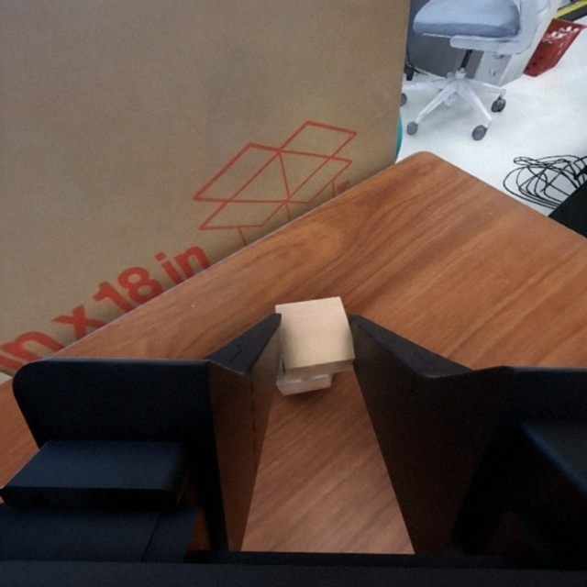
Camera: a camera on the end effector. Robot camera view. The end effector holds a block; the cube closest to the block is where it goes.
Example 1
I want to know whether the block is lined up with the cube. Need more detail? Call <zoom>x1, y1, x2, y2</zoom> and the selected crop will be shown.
<zoom>230, 250, 400, 420</zoom>
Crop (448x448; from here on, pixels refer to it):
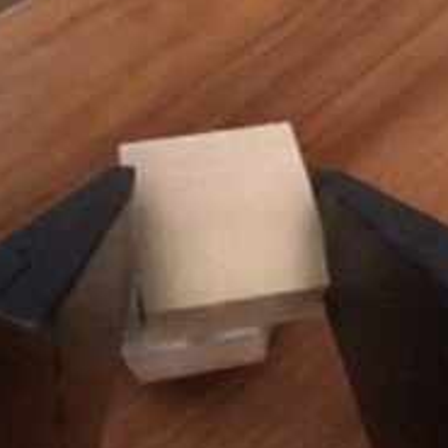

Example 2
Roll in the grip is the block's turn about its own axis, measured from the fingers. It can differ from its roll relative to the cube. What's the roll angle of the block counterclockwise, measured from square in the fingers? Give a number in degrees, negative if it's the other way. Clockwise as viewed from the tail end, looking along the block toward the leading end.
10.4

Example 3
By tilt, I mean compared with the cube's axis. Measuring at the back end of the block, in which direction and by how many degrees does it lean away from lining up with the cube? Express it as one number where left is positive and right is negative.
-5.0°

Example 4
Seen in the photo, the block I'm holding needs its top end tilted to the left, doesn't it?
Yes

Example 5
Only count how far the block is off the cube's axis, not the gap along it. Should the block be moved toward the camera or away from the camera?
away from the camera

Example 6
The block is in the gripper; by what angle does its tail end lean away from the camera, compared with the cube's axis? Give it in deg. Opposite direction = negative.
3.3

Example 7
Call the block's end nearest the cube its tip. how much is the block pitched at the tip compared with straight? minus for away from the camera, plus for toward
+3.3°

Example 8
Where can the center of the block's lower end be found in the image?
[215, 249]

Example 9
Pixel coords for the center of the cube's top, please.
[184, 270]

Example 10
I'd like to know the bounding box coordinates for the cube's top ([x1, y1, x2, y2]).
[104, 191, 272, 359]

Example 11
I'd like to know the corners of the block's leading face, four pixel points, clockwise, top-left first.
[120, 187], [276, 165], [321, 317], [143, 346]

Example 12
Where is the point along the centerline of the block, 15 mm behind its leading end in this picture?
[223, 210]

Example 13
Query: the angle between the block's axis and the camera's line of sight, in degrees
23.0°

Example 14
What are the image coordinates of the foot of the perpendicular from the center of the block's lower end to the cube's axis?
[179, 237]

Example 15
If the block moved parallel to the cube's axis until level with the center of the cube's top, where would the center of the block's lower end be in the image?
[216, 281]

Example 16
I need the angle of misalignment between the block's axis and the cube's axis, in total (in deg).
5.9°
